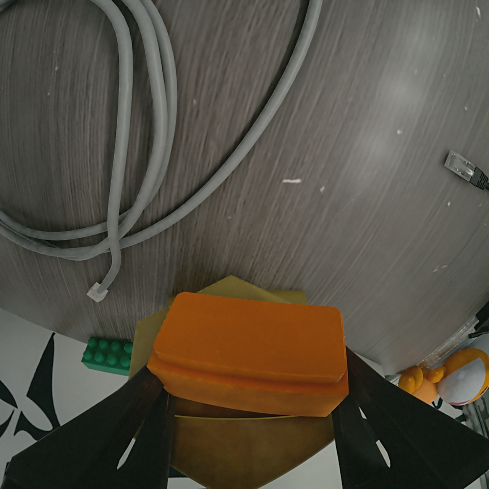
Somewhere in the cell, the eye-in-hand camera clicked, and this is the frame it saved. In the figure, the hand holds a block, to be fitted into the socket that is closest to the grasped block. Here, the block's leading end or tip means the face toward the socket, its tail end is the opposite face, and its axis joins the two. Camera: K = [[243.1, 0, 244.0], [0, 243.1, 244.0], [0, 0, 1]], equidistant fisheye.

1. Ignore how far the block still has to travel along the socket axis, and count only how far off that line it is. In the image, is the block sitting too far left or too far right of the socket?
Right

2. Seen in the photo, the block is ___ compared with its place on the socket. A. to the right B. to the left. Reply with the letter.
A

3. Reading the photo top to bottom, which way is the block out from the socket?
Toward the top

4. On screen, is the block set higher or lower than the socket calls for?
higher

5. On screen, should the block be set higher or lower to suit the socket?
lower

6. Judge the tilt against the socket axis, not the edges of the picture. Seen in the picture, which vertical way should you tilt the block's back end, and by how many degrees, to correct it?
Down, 15°

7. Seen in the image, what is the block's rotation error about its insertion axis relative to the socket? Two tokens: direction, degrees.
clockwise 10
